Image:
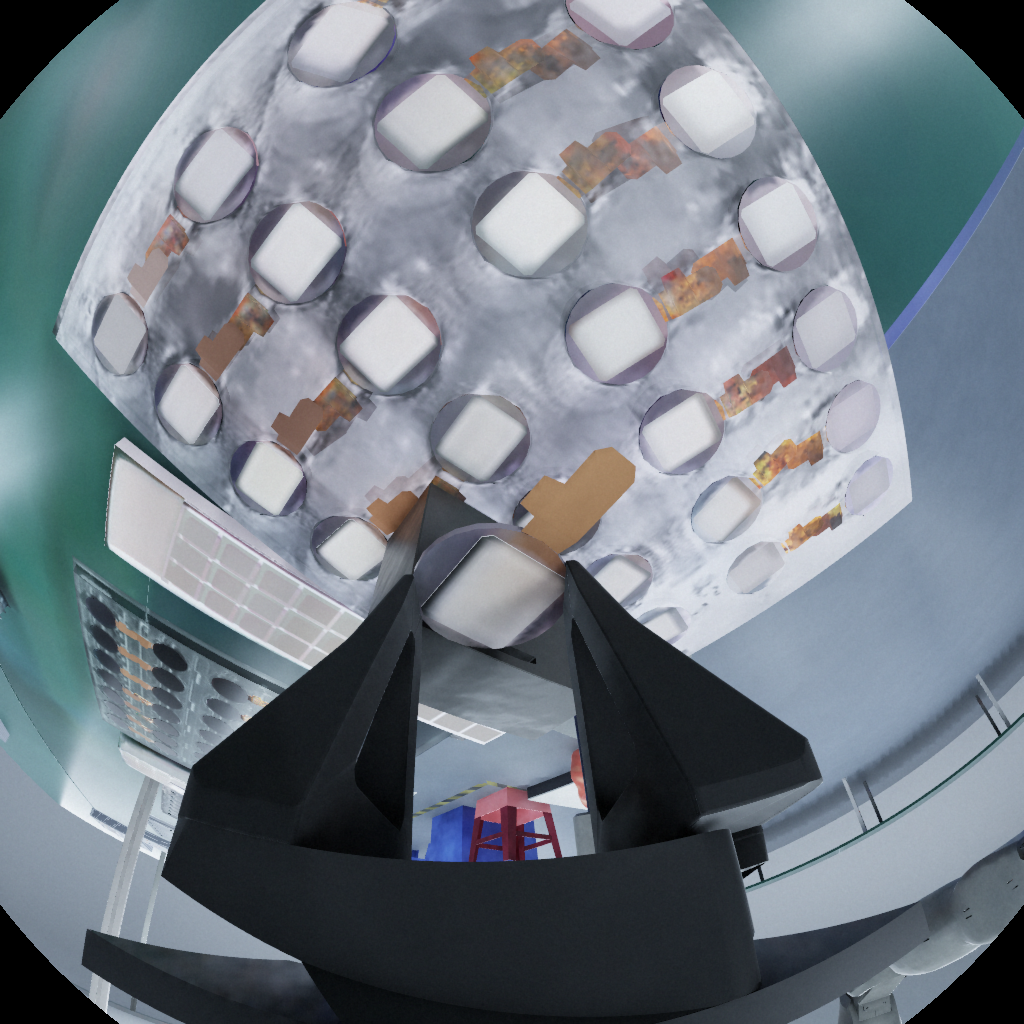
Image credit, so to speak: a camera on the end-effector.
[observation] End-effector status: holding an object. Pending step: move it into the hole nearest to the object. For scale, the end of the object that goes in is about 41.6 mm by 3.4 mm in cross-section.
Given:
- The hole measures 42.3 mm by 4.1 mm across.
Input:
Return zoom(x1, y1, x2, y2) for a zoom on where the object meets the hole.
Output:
zoom(240, 360, 720, 840)
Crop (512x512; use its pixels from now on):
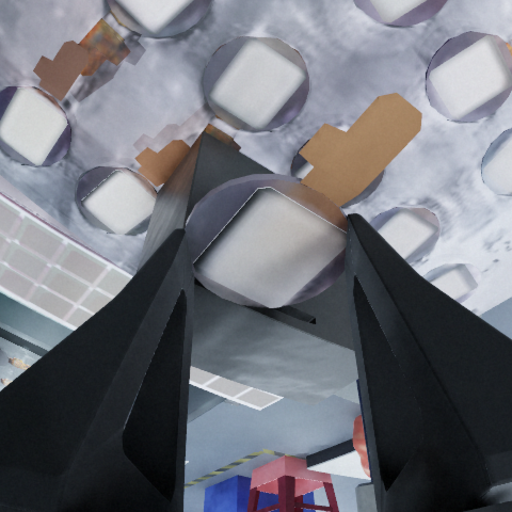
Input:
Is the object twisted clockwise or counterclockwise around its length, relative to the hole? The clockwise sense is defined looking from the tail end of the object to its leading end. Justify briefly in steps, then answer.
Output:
Across its leading end, its midline runs from [200, 285] to [247, 306]
Matched to the hole, that would run from [200, 285] to [247, 305]
So it's rolled about 2° clockwise
=> Clockwise
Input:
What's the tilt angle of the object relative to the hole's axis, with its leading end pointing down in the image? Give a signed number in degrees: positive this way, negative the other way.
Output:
2
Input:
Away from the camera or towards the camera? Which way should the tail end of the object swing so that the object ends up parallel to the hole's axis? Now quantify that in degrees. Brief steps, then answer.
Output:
Leading end at [224, 295]
50 mm back along its center line: [343, 166]
If it were straight, that would be at [349, 171]
The difference has a component of 0.3 px towards the camera
At about 1.64 px/mm, that's 0.3 / 1.64 = 0.2 mm
Its tail end leans asin(0.2 / 50) = 0° that way
=> 0°
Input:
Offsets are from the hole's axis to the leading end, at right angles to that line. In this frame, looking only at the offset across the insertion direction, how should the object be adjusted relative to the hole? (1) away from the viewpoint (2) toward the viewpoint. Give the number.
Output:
1
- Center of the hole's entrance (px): [263, 299]
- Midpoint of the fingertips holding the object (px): [267, 239]
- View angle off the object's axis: 48°
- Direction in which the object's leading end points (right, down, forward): [-0.58, 0.70, 0.41]
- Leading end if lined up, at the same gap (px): [276, 287]
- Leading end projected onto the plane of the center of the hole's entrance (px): [211, 308]
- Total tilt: 2°
